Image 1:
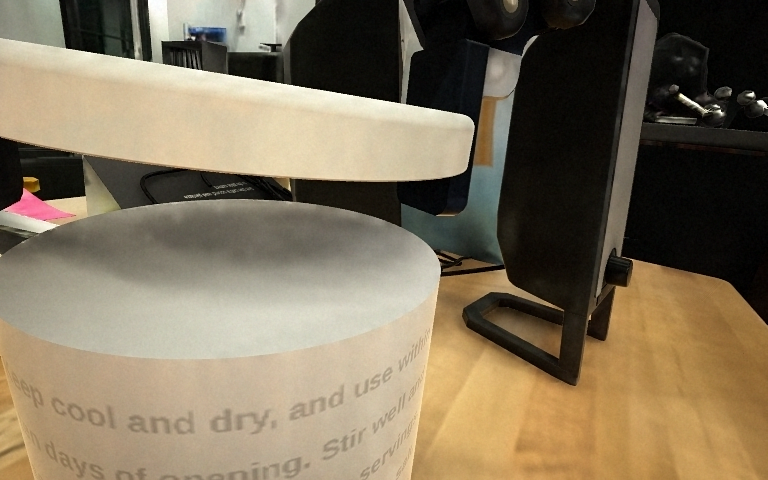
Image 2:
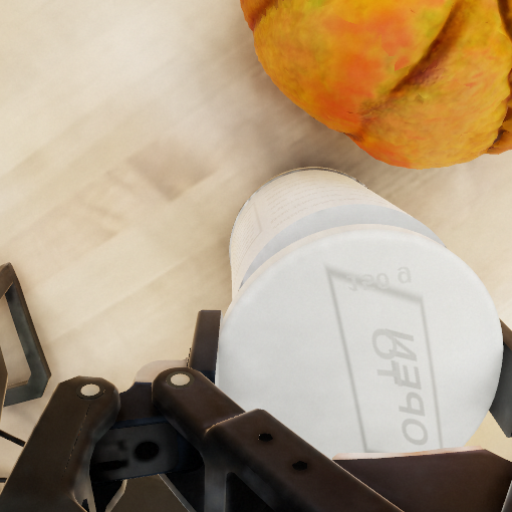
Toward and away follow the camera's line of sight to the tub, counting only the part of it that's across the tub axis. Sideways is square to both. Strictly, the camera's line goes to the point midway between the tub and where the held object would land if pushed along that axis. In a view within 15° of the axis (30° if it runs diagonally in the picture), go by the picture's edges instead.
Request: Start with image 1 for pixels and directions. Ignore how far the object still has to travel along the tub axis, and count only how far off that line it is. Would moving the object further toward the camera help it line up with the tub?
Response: Yes
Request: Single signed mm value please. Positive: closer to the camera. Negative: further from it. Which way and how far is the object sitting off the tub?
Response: -4.9
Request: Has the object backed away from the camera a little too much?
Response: Yes
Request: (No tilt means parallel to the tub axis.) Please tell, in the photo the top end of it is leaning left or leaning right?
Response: right
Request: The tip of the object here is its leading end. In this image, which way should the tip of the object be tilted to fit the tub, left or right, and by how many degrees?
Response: Right, 2 degrees
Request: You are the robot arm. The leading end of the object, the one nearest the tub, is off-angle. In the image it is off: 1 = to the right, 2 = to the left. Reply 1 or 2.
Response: 2
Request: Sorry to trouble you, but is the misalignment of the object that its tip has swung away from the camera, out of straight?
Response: Yes
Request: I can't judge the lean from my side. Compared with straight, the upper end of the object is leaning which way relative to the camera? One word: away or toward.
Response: toward
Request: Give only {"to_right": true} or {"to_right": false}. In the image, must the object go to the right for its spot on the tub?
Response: {"to_right": false}
